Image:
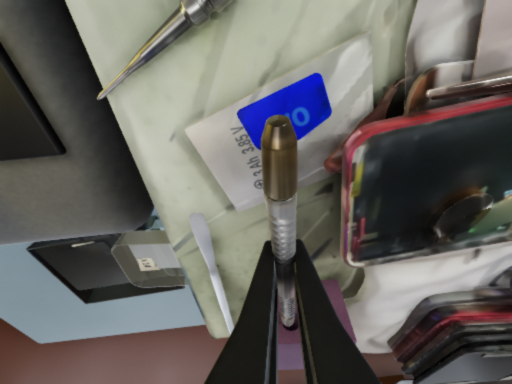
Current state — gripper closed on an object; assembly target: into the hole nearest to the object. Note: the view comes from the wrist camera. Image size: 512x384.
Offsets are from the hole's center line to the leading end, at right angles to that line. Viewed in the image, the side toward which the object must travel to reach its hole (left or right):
Right
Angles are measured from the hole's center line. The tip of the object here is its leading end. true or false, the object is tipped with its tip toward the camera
false
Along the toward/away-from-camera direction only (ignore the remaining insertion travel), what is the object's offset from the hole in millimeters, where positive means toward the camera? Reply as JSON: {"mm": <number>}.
{"mm": 1.7}
